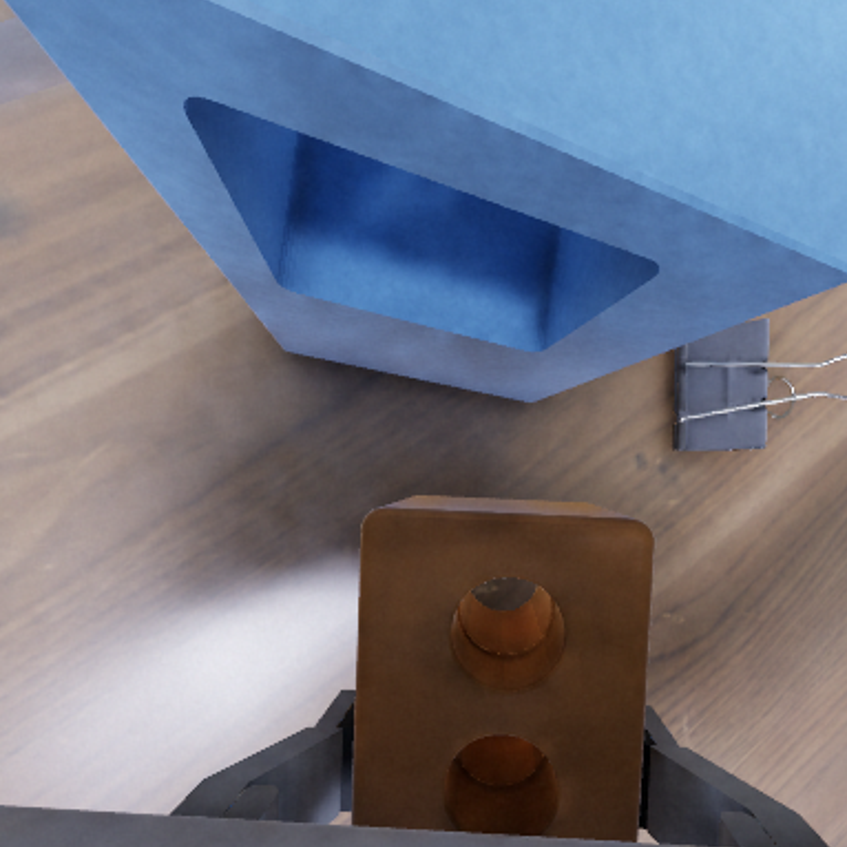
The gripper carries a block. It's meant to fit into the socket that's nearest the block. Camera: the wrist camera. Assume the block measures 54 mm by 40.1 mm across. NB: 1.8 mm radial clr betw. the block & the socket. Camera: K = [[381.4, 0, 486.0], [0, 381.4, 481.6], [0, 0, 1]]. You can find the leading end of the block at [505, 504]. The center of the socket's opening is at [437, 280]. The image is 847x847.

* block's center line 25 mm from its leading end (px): [500, 612]
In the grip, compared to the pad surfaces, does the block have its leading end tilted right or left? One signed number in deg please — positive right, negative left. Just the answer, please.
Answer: 0
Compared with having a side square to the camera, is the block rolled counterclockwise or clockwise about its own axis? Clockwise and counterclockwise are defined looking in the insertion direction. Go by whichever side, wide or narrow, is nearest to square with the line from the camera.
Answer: clockwise
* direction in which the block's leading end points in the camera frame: [0.04, -1.00, -0.03]
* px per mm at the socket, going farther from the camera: 3.1
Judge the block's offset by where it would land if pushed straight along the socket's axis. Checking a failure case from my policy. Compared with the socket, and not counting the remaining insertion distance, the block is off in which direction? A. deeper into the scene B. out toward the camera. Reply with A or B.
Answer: A
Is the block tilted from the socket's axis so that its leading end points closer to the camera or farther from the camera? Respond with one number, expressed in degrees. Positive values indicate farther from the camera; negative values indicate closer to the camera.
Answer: -1
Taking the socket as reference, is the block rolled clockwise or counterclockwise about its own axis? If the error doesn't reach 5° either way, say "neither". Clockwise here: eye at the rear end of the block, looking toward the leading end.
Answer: counterclockwise
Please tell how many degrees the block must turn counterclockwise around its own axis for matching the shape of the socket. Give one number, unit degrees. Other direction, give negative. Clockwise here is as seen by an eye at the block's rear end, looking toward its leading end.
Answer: -17
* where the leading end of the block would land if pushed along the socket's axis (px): [528, 342]
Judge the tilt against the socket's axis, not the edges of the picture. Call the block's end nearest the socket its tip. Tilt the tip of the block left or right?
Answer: Right
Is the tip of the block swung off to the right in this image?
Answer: No.
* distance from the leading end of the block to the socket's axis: 28.7 mm
